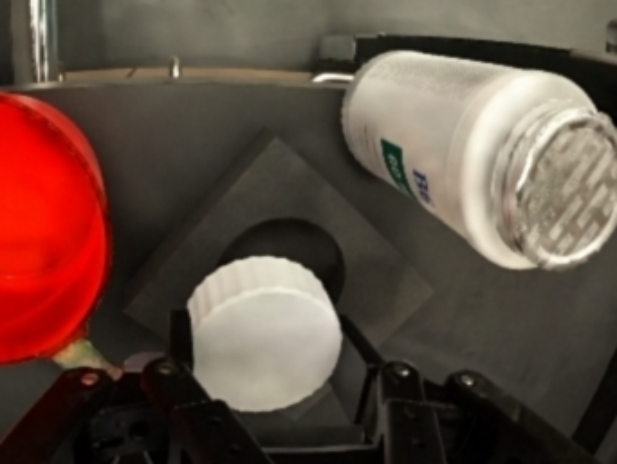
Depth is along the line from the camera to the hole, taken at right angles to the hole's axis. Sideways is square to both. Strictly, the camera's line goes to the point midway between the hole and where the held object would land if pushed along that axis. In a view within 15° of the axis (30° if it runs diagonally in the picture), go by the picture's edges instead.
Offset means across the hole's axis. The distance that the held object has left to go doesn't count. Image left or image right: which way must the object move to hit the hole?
Image right
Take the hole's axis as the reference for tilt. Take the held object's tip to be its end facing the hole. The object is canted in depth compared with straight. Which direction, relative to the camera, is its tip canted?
Toward the camera
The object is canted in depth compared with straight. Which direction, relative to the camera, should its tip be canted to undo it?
Away from the camera
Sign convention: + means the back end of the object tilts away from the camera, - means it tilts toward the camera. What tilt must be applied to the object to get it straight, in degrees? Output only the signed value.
-2.3
